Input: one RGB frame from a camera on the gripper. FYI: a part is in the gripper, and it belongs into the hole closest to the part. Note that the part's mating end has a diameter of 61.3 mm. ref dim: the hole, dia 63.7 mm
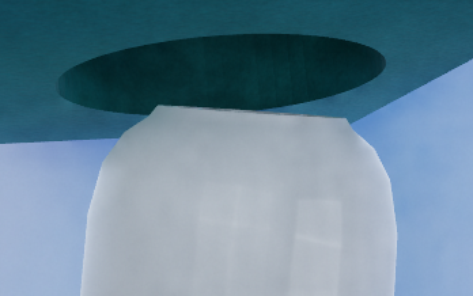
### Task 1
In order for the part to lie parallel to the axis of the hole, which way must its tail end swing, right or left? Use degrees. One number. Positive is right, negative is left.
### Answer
8.6
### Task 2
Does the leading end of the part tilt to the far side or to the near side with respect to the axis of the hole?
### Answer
Near side
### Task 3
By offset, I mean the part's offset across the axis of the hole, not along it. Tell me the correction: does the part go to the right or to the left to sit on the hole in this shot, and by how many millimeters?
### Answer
To the left, 5.0 millimeters
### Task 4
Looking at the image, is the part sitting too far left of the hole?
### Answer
No
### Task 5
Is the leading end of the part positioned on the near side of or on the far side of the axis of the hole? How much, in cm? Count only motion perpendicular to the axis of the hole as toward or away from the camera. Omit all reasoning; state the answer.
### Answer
Far side, 0.45 cm
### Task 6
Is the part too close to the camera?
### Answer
No.
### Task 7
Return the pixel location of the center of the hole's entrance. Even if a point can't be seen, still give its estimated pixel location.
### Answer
x=225, y=82
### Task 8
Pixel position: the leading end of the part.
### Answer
x=252, y=111
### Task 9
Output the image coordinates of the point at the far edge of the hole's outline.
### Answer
x=229, y=113
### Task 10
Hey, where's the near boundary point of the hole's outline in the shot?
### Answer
x=217, y=35
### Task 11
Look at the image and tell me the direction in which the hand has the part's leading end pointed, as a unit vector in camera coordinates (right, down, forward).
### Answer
[0.07, -1.00, 0.04]
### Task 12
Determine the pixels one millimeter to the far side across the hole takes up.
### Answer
1.2
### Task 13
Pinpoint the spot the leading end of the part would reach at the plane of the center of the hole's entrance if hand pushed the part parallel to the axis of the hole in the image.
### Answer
x=250, y=86
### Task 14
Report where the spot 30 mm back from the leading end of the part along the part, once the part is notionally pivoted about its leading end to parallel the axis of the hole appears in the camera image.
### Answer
x=265, y=263
